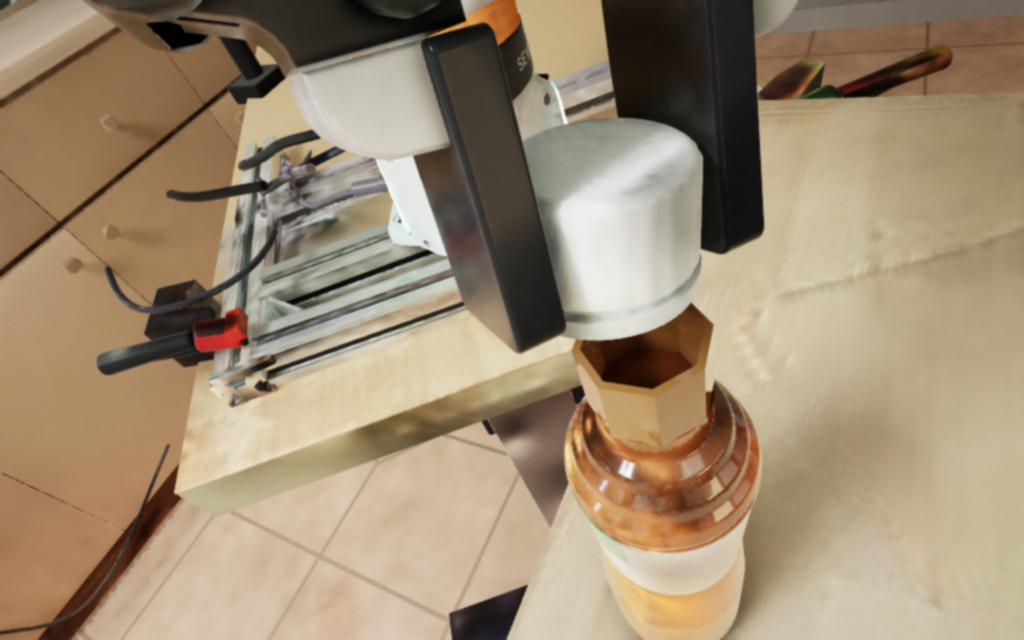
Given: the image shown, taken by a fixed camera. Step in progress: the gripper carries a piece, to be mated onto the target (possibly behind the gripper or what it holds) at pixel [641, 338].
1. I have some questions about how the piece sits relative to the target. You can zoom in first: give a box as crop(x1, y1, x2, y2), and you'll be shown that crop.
crop(380, 0, 800, 420)
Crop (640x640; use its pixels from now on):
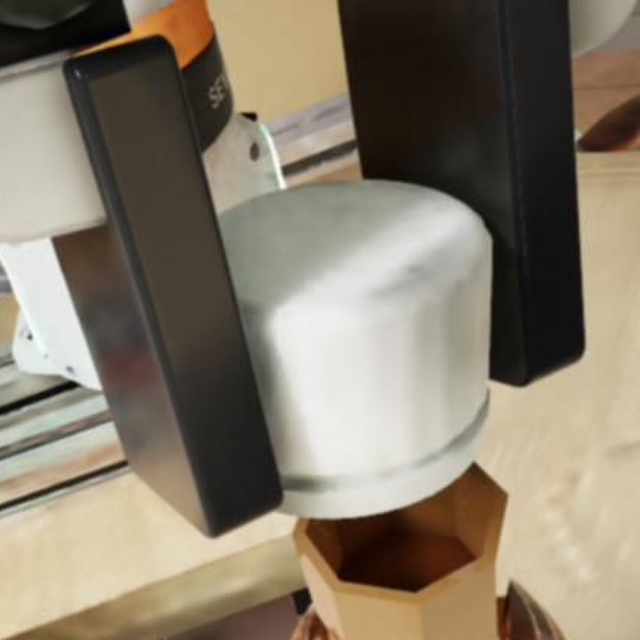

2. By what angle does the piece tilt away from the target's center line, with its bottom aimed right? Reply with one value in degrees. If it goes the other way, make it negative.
-7

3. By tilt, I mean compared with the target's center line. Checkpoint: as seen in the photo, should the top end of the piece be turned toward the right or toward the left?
left

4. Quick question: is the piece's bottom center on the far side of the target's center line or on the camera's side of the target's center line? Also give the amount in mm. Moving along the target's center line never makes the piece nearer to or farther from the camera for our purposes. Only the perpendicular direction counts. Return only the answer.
1.1 mm to the far side

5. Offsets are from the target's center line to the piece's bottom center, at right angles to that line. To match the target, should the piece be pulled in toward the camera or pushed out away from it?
Pulled in

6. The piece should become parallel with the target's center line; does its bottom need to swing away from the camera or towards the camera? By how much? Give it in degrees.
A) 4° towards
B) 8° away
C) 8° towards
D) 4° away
B

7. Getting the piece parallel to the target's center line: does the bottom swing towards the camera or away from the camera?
away

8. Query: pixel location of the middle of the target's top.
[398, 515]

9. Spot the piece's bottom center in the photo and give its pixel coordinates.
[335, 421]

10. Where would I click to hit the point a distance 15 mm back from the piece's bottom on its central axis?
[327, 289]

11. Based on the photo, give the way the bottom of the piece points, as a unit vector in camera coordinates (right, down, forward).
[0.15, 0.75, 0.64]

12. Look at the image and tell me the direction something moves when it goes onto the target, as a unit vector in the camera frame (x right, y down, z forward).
[0.27, 0.64, 0.72]

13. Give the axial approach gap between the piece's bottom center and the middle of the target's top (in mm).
15.4

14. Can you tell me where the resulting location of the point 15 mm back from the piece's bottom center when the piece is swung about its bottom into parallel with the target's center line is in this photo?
[309, 304]

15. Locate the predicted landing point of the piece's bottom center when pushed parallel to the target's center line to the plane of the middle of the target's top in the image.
[355, 515]
